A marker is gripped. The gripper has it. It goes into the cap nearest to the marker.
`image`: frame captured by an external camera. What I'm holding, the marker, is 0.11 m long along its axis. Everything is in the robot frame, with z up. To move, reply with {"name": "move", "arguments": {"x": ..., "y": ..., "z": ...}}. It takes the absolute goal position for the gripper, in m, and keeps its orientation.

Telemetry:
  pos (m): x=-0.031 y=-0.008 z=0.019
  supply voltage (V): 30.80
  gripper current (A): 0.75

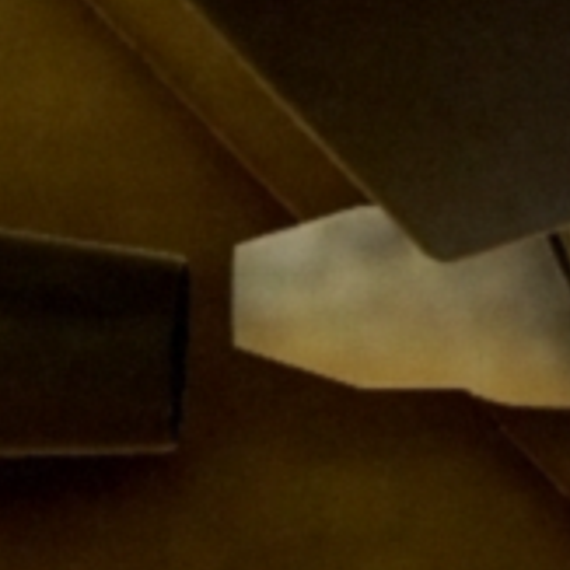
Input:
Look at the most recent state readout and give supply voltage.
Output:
30.80 V
